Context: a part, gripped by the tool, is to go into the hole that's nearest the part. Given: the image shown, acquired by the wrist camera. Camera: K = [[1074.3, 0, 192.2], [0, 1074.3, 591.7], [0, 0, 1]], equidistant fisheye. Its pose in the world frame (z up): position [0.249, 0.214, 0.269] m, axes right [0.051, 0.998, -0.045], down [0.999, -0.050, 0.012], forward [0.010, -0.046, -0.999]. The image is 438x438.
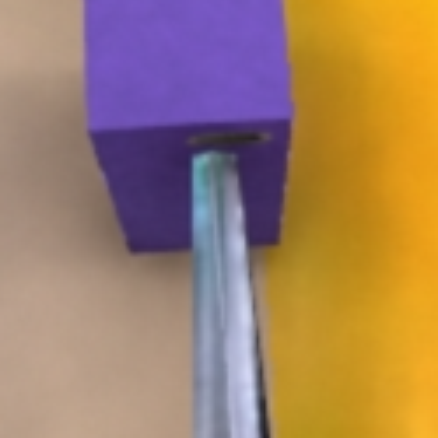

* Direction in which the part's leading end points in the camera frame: [-0.05, -0.99, -0.09]
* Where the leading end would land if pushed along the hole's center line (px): (213, 140)
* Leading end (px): (214, 151)
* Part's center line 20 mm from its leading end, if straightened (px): (221, 258)
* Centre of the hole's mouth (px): (229, 138)

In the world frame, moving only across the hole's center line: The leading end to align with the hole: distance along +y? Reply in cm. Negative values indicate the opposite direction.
+0.27

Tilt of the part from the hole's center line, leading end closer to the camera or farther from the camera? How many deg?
5° closer

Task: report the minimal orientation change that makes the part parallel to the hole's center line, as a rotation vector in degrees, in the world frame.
[0, -5, 0]

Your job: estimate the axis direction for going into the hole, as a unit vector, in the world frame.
[-1.00, 0.00, 0.00]
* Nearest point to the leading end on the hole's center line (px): (229, 150)
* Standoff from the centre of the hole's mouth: 0.23 cm

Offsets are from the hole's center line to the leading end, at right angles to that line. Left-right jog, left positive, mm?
-2.7 mm

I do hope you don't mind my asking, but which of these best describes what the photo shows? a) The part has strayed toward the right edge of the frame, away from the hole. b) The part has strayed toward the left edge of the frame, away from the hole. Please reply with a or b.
b
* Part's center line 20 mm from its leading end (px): (221, 261)
